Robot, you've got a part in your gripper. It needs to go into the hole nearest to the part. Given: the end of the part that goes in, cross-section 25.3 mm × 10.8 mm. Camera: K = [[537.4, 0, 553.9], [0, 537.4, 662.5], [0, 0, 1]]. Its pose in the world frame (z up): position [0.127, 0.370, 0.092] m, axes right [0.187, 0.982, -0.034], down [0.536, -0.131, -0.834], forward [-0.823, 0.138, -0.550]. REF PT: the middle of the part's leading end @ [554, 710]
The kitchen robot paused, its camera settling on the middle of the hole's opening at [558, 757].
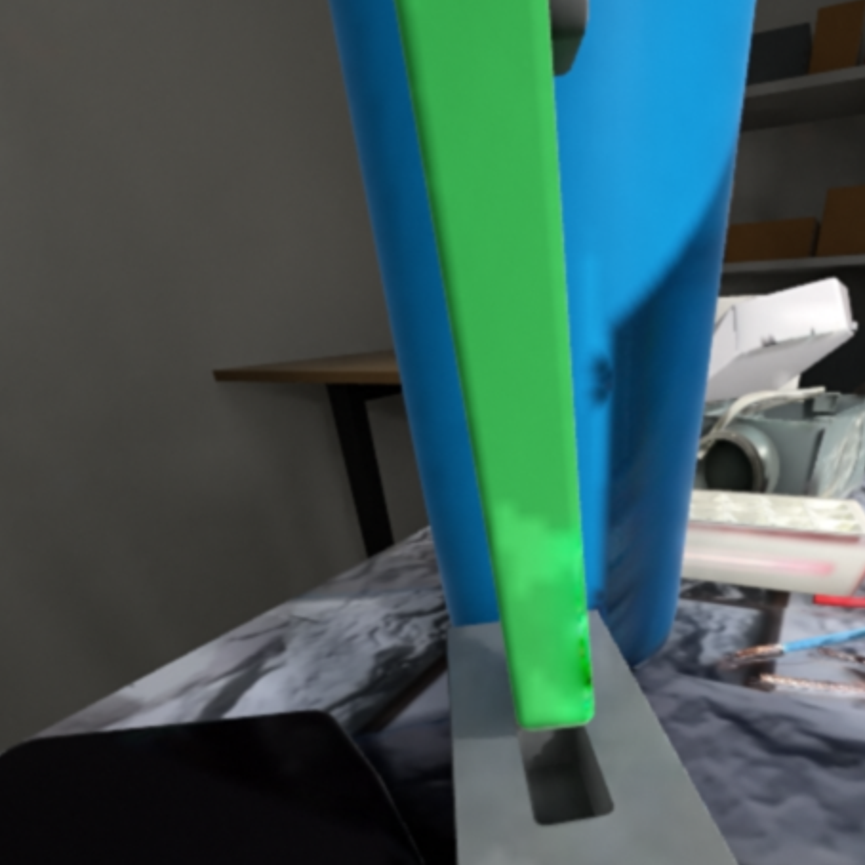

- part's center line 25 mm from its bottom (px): [538, 569]
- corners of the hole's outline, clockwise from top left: [512, 713], [576, 704], [617, 813], [535, 827]
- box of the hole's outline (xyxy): [512, 704, 617, 827]
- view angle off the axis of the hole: 47 degrees
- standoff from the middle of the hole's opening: 6.8 mm
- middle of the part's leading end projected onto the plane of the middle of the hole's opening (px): [555, 742]

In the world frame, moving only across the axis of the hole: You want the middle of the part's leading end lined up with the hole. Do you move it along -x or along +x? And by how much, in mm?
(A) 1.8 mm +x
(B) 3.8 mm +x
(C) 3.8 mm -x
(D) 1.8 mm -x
B

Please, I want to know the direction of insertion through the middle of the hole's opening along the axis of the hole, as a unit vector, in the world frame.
[0.00, 0.00, -1.00]

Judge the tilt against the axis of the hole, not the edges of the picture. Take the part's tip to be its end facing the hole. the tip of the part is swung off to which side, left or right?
right

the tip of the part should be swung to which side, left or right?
left

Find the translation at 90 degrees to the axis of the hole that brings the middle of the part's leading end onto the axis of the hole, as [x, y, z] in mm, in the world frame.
[3.8, -0.3, 0.0]

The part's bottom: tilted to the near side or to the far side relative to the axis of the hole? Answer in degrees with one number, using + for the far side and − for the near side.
1

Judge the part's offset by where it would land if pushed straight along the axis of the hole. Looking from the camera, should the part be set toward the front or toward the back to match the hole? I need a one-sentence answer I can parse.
It should be set toward the front.

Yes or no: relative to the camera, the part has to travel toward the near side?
Yes

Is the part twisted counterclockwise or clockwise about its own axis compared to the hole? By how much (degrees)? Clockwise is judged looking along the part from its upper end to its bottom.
6 degrees clockwise
